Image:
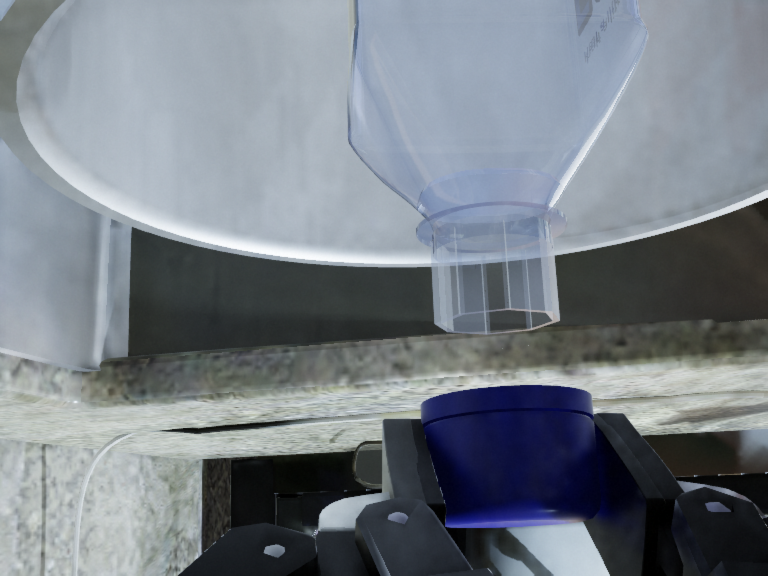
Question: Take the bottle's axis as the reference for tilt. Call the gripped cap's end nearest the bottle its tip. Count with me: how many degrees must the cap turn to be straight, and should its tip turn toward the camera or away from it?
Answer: 3.3 degrees, toward the camera.
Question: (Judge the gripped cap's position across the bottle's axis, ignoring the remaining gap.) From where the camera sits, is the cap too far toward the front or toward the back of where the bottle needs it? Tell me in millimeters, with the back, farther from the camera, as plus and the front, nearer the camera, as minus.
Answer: -15.3 mm
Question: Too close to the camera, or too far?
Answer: Too close.
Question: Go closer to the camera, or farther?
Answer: Farther.
